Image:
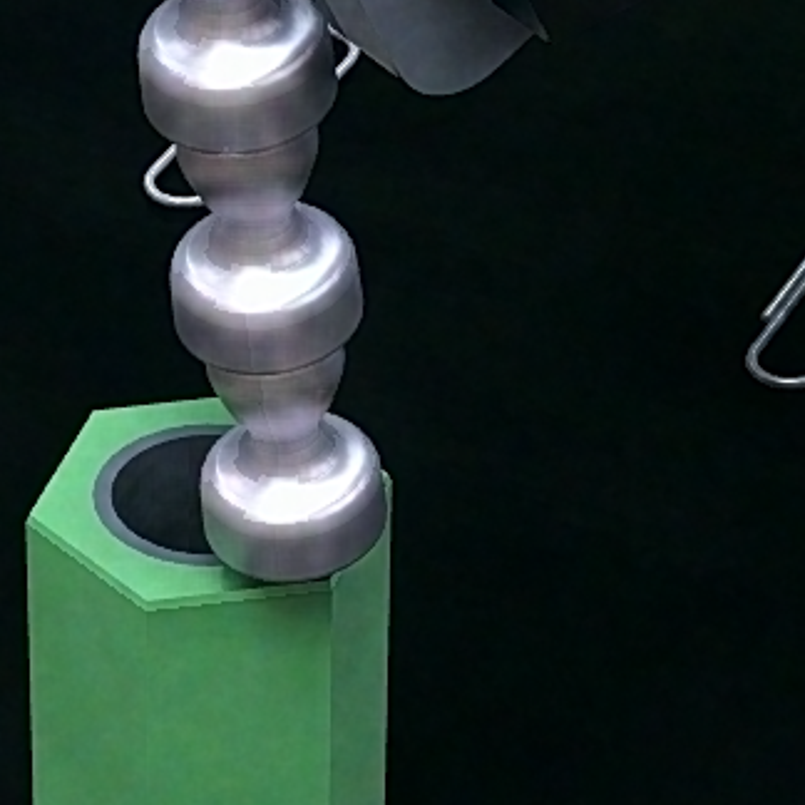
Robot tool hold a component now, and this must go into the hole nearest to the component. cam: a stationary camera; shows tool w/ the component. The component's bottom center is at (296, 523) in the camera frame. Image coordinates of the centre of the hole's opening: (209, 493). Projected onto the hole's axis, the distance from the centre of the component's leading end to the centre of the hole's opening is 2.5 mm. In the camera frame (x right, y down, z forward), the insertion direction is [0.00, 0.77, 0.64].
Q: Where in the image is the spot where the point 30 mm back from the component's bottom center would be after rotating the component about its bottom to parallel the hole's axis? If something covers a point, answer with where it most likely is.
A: (300, 94)
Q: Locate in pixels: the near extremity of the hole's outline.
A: (208, 554)
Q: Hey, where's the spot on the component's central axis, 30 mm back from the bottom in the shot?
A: (244, 121)
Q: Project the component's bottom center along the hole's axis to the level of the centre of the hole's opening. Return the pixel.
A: (296, 558)
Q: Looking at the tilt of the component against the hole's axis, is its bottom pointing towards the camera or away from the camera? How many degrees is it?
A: away, 4°
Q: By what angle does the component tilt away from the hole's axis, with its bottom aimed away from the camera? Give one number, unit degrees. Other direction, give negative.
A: 4
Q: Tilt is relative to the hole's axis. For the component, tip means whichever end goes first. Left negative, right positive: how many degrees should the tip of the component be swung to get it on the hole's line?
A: -6°
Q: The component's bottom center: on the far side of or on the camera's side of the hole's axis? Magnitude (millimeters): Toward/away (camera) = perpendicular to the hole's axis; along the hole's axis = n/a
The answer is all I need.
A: camera's side, 6 mm
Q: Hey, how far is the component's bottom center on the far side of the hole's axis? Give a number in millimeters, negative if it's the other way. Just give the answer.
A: -6
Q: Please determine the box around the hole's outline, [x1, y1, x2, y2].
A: [110, 434, 308, 554]
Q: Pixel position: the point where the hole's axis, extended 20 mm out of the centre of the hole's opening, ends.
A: (208, 216)
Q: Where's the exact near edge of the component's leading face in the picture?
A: (297, 586)
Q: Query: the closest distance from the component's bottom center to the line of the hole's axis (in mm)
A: 8 mm
